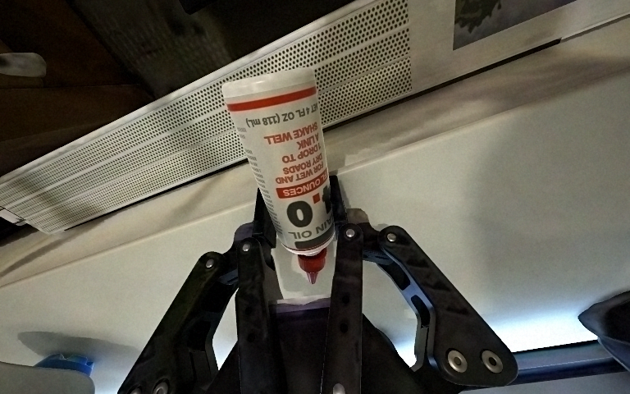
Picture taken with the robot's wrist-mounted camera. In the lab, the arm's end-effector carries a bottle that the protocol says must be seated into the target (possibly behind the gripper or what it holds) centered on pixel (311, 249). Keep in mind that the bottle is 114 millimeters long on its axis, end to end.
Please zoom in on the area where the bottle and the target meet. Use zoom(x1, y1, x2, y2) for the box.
zoom(260, 180, 380, 300)
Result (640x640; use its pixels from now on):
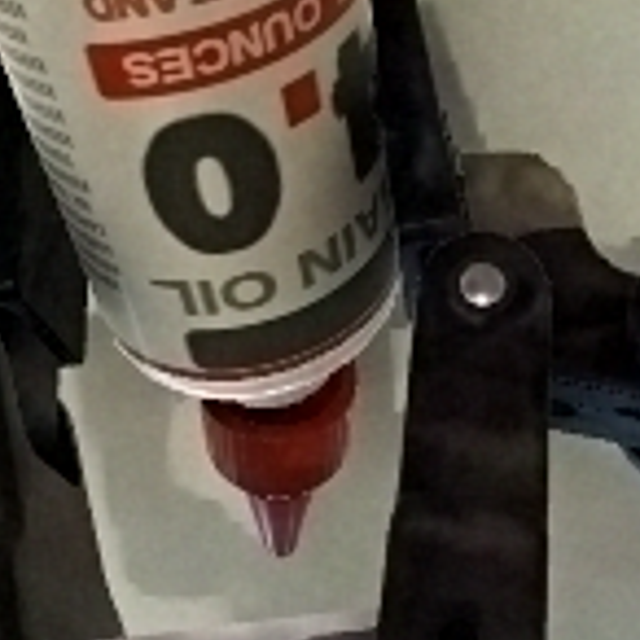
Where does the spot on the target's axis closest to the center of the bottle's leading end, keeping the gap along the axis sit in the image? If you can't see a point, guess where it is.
[276, 356]
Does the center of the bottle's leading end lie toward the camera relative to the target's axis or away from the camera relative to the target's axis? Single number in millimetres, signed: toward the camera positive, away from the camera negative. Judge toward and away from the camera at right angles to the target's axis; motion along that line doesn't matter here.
-0.1
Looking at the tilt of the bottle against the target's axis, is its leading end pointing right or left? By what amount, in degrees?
right, 9°
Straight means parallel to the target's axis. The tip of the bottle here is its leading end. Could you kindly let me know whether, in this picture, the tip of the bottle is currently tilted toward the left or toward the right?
The tip is tilted toward the right.
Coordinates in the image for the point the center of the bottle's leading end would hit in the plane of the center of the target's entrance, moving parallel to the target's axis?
[275, 371]
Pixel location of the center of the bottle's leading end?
[275, 355]
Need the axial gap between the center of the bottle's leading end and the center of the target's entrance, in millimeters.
3.4 mm
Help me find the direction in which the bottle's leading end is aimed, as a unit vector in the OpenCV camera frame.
[0.16, 0.81, 0.56]
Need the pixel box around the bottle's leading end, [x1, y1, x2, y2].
[212, 307, 338, 409]
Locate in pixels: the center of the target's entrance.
[277, 371]
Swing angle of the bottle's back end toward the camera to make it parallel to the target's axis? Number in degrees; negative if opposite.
-1
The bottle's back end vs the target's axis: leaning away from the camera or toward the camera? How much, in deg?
toward, 1°
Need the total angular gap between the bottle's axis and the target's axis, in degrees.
9°
